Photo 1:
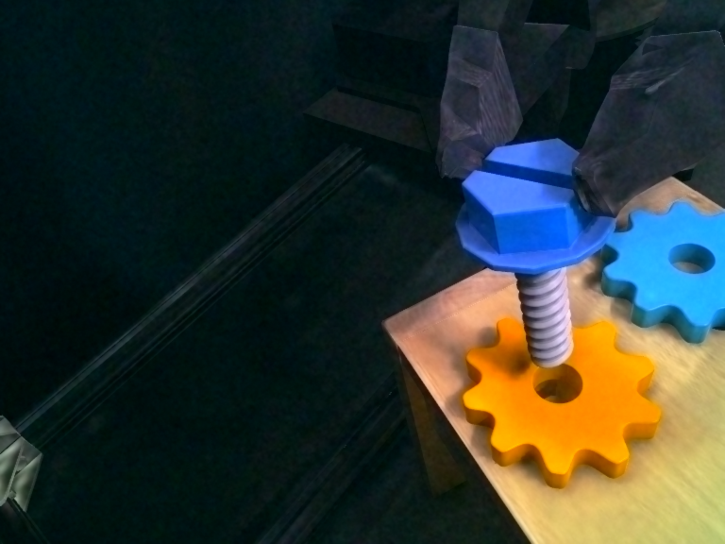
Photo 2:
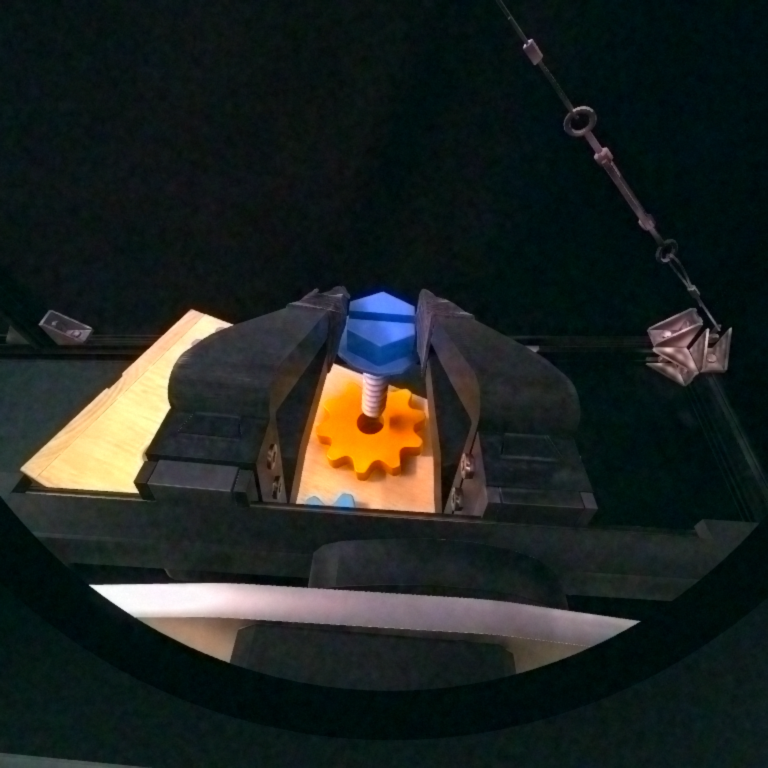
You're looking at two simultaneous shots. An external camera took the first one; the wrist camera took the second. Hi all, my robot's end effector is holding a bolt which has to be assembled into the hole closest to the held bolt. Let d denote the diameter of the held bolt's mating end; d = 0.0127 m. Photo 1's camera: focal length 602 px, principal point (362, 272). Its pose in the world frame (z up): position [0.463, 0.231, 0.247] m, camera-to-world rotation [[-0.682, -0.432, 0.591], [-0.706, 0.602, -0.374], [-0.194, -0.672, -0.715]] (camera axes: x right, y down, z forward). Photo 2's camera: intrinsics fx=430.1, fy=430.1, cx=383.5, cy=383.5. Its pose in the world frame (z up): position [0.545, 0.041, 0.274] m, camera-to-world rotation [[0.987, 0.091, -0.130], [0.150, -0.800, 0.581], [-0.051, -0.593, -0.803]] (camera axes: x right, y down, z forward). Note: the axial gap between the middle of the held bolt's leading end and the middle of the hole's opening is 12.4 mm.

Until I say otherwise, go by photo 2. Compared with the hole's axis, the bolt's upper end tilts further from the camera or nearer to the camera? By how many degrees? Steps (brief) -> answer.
If it were straight, the bolt would be seen about 34° from end-on
It's seen about 33° from end-on
Its upper end leans 34 - 33 = 1° nearer to the camera, so its bottom points further from the camera
Answer: nearer, 1°
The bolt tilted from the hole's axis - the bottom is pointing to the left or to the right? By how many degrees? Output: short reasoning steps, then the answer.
Bottom at (373, 407)
50 mm back along its center line: (380, 334)
If it were straight, that would be at (364, 334)
The difference has a component of 16.2 px to the right
At about 2.68 px/mm, that's 16.2 / 2.68 = 6.0 mm
Its upper end leans asin(6.0 / 50) = 7° that way, so its bottom points to the left
Answer: left, 7°
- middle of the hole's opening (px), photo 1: (557, 382)
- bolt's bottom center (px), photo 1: (550, 354)
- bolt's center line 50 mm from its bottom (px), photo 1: (530, 211)
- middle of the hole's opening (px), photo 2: (370, 422)
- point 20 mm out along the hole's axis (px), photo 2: (367, 399)
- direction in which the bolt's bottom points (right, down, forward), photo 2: [-0.07, 0.59, 0.80]
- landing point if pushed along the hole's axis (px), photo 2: (375, 421)
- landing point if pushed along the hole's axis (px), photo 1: (548, 379)
